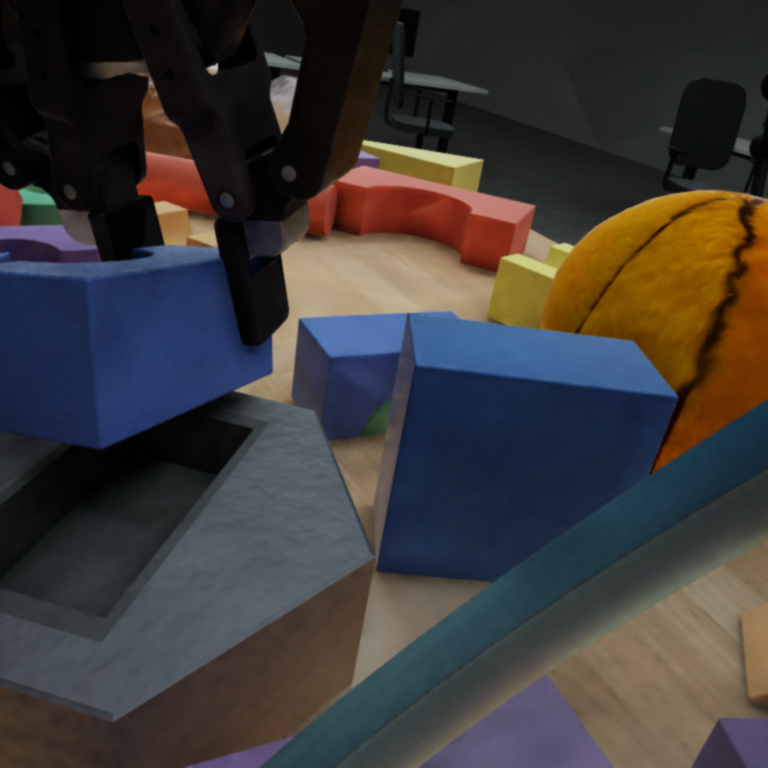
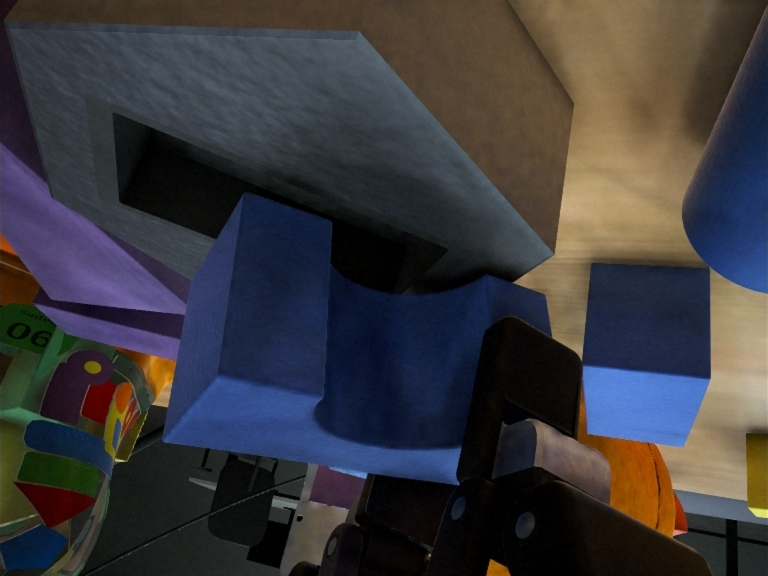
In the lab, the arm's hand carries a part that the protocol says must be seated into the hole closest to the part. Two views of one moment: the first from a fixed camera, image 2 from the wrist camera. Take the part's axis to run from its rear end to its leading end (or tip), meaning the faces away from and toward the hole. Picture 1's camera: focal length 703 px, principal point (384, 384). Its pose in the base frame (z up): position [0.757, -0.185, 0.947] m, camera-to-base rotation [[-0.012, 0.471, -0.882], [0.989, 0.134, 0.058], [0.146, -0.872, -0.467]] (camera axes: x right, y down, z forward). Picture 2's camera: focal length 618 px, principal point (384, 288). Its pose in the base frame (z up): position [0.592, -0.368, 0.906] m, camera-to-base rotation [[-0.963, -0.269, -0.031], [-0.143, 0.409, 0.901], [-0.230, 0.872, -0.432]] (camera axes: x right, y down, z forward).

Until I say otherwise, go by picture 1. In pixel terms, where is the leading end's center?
(145, 396)
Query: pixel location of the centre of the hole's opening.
(119, 485)
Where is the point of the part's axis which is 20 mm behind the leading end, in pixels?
(139, 324)
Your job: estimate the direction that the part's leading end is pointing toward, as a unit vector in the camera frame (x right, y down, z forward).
[-0.02, 0.96, 0.27]
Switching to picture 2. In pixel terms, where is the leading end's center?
(371, 287)
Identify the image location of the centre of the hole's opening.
(274, 224)
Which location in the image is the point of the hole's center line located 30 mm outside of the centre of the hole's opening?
(233, 337)
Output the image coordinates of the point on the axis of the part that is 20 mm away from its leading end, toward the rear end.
(370, 366)
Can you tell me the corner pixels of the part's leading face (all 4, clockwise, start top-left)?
(245, 188), (547, 292), (453, 352), (189, 281)
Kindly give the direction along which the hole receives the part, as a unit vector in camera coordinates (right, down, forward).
[0.23, -0.87, 0.43]
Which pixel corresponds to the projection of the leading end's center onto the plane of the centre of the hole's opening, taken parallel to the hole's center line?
(381, 250)
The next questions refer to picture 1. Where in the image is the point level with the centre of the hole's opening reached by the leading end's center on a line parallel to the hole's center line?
(145, 428)
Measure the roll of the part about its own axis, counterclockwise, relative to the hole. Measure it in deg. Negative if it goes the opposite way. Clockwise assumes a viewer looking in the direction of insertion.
-9.2
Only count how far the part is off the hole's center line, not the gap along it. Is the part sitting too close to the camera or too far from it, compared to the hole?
Too far
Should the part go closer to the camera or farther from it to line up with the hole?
Closer
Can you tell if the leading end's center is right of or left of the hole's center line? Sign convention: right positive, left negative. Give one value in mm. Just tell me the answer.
6.7
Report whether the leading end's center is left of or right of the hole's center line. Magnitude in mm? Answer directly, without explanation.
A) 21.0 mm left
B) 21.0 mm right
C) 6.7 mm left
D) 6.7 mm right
D
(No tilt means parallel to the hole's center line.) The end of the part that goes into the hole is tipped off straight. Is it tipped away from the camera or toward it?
toward
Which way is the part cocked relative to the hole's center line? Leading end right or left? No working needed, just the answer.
Right
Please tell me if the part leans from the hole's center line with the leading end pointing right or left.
Right
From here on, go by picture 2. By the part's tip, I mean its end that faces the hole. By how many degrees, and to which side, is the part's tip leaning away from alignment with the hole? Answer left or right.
11.8 degrees, left
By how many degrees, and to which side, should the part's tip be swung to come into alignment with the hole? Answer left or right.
11.8 degrees, right
